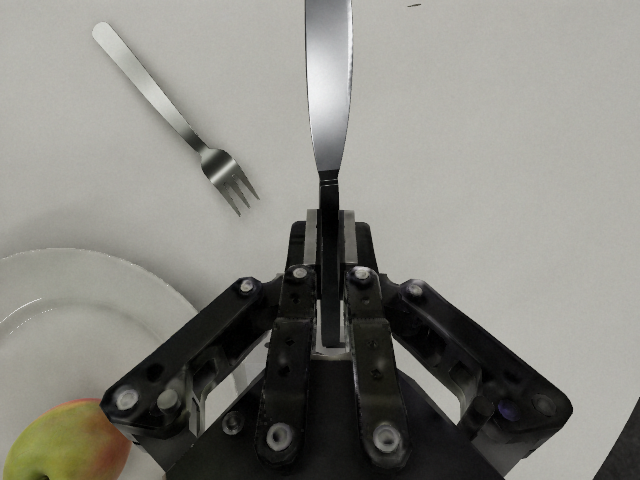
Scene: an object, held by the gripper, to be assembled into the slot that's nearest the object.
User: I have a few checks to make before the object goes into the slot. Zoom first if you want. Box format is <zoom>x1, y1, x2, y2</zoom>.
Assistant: <zoom>280, 290, 380, 390</zoom>
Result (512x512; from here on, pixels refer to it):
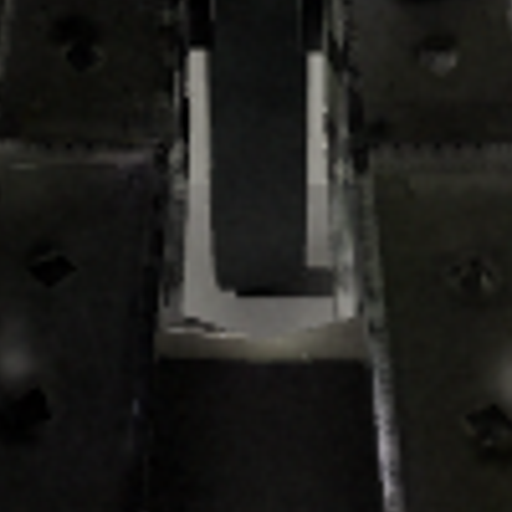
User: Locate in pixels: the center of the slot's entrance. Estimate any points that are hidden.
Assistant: [290, 282]
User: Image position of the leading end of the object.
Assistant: [259, 276]
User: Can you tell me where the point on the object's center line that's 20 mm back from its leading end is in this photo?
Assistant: [257, 162]
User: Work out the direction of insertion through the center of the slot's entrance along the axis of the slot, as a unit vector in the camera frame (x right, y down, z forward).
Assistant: [0.02, 0.91, 0.41]
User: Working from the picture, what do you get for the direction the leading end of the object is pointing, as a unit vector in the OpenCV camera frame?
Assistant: [0.03, 0.82, 0.57]
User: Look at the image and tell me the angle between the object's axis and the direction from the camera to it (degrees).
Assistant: 39
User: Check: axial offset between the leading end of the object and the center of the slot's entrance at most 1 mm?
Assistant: Yes
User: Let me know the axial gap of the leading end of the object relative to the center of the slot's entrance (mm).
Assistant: 0.5
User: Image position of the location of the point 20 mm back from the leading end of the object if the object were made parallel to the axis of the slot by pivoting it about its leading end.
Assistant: [257, 141]
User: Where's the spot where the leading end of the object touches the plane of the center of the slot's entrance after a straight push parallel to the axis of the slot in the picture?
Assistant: [259, 279]
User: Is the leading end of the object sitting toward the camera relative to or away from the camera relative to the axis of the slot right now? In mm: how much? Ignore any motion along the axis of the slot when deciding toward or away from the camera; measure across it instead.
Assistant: 0.5 mm away
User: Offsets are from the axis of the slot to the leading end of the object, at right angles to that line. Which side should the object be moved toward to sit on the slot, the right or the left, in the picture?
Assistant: right
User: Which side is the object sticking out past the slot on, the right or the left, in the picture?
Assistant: left
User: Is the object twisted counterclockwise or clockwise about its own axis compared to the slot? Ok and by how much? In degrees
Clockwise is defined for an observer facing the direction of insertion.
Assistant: 12 deg counterclockwise
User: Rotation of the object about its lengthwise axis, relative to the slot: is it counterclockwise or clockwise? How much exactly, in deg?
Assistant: 12 deg counterclockwise
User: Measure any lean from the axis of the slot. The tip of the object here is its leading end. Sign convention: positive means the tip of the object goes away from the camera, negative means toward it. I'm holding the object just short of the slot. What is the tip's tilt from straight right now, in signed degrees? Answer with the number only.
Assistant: 10
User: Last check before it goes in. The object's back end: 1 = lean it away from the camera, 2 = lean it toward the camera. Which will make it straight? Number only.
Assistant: 1
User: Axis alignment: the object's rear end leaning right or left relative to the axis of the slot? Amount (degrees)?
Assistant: 0 deg
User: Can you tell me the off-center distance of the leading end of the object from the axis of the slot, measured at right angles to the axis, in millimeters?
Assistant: 3.9
